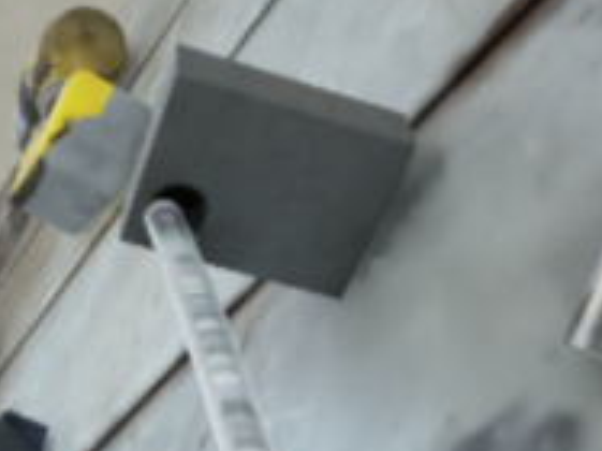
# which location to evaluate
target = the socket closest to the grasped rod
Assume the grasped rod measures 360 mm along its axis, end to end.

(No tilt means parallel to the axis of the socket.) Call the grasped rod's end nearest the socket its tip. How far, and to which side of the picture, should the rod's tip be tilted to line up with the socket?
9° to the right
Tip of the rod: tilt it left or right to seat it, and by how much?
Right by 9°
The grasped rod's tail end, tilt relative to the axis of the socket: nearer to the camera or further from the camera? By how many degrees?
nearer, 3 degrees
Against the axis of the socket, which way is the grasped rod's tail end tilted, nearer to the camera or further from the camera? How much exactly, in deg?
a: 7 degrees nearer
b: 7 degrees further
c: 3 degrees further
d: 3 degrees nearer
d
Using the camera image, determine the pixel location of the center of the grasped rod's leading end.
(163, 216)
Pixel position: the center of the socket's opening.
(177, 211)
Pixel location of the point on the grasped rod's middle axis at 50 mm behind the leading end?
(197, 330)
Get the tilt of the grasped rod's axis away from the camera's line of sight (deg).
29 degrees
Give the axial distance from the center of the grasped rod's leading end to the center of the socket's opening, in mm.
1.3 mm
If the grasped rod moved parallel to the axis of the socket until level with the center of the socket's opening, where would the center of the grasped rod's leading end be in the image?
(163, 213)
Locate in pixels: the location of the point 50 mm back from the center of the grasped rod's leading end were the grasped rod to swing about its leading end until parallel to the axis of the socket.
(157, 342)
